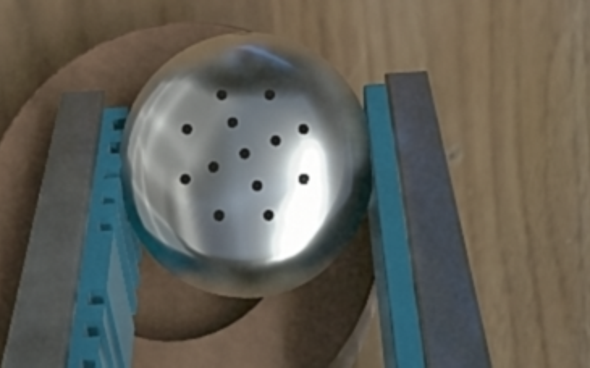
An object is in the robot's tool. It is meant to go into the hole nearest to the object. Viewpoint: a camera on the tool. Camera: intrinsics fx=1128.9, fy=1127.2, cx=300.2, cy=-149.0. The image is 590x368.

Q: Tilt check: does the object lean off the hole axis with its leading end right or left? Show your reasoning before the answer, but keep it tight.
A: Leading end at [250, 172]
20 mm back along its center line: [244, 154]
If it were straight, that would be at [237, 131]
The difference has a component of 8.2 px right
At about 7.83 px/mm, that's 8.2 / 7.83 = 1.0 mm
Its rear end leans asin(1.0 / 20) = 3° that way, so its leading end points left
So: left
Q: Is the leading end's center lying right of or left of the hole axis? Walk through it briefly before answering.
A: Leading end at [250, 172], hole at [177, 212]
Gap along the axis ≈ 7.9 mm
Pushed straight in, it lands at [255, 185]
Its miss has a component of 77.1 px right
Scale that way ≈ 6.71 px/mm
Offset = 77.1 / 6.71 = 11.5 mm
So: right
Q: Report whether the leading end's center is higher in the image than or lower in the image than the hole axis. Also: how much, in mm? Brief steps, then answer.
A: Leading end at [250, 172], hole at [177, 212]
Gap along the axis ≈ 7.9 mm
Pushed straight in, it lands at [255, 185]
Its miss has a component of 25.9 px up in the image
Scale that way ≈ 6.85 px/mm
Offset = 25.9 / 6.85 = 3.8 mm
So: 3.8 mm higher
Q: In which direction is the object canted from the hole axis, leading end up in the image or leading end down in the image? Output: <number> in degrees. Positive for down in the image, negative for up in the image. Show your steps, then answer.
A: Leading end at [250, 172]
20 mm back along its center line: [244, 154]
If it were straight, that would be at [237, 131]
The difference has a component of 22.5 px down in the image
At about 7.8 px/mm, that's 22.5 / 7.8 = 2.9 mm
Its rear end leans asin(2.9 / 20) = 8° that way, so its leading end points up in the image
So: -8
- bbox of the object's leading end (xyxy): [133, 55, 367, 297]
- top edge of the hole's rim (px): [183, 96]
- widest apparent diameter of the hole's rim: 250 px
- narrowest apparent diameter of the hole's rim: 232 px
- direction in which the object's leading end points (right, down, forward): [0.00, 0.38, 0.93]
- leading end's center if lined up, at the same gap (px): [169, 199]
